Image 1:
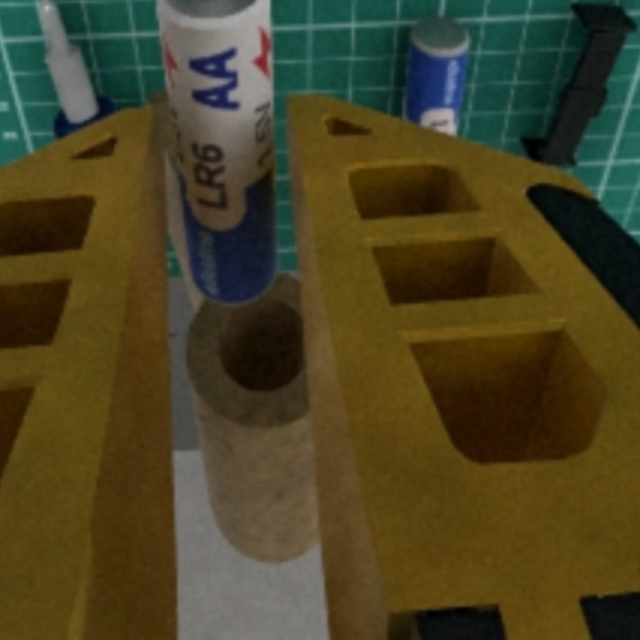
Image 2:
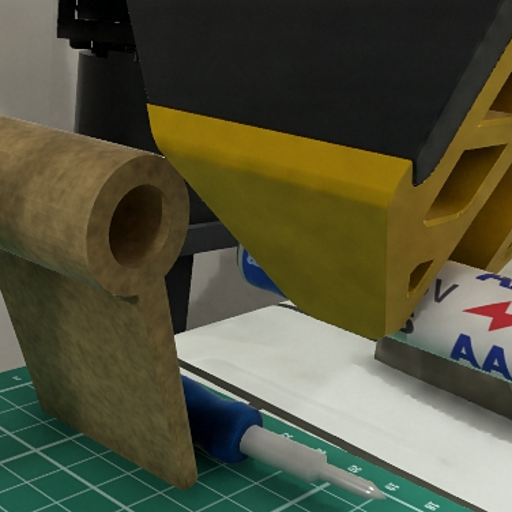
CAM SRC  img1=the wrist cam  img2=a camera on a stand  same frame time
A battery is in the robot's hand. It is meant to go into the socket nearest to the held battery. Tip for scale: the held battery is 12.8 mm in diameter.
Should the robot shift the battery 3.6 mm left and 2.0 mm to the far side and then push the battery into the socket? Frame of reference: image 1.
Not yet. That move goes the wrong way. Move the battery 3.6 mm right and 2.0 mm to the far side. Then guide it straight in.

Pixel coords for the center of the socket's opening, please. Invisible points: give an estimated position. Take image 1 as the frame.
(263, 342)

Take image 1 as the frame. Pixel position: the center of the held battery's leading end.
(234, 268)

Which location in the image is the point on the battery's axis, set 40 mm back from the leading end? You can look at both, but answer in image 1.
(217, 53)

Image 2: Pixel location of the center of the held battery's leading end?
(259, 245)

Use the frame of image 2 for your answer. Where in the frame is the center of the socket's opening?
(140, 227)

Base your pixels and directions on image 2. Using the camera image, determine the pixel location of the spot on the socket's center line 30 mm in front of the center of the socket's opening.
(277, 272)

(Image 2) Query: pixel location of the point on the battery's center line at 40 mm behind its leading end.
(495, 325)

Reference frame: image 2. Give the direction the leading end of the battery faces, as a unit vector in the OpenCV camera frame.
[-0.71, -0.32, 0.63]

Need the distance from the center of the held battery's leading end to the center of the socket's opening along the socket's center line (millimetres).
23.3 mm

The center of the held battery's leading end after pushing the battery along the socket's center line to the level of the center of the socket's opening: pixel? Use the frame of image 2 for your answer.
(155, 212)

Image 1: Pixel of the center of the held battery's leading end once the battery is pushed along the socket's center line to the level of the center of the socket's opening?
(242, 357)

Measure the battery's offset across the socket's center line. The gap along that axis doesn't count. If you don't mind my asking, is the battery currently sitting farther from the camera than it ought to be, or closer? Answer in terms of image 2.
farther

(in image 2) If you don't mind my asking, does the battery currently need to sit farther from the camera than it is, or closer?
closer
